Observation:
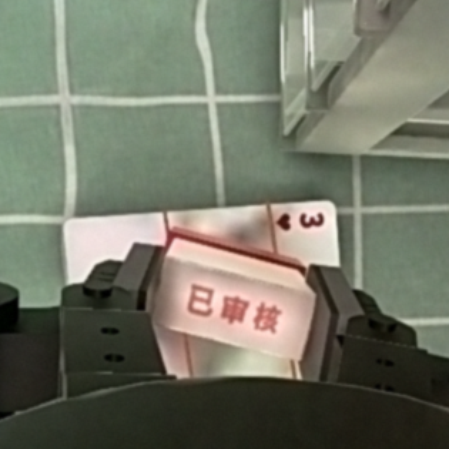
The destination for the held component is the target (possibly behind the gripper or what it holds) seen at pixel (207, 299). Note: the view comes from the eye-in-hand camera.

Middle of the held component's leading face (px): [228, 272]
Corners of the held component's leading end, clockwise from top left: [172, 225], [299, 259], [282, 317], [157, 284]
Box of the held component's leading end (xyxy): [157, 225, 299, 317]
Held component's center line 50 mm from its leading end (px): [232, 299]
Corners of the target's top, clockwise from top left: [61, 216], [335, 195], [348, 379], [79, 403]
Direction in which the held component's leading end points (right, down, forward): [-0.03, -0.19, 0.98]
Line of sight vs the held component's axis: 7°
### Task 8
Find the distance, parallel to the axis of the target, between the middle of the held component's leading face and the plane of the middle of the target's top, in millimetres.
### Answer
Unclear when looking along the axis: about 0 to 23 mm. A look from the side would settle it.
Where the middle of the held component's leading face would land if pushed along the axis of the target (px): [226, 272]
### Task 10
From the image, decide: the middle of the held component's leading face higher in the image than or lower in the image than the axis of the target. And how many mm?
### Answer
Higher, 8.3 mm
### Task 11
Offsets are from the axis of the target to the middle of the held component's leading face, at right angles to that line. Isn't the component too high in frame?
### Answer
Yes
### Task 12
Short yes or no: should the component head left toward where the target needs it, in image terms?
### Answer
Yes
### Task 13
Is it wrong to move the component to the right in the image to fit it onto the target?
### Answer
Yes
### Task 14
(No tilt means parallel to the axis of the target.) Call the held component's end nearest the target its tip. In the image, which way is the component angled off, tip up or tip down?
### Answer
Tip up
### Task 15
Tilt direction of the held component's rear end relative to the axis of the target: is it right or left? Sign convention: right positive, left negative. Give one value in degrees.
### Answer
-1
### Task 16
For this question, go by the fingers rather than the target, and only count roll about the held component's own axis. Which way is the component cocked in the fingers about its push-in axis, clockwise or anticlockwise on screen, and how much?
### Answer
clockwise, 8°
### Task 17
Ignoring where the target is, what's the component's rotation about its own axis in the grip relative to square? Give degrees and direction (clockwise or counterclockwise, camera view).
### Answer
8° clockwise
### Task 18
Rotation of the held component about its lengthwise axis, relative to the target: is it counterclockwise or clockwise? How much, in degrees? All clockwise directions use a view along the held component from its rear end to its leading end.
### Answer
Clockwise, 19°
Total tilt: 7°
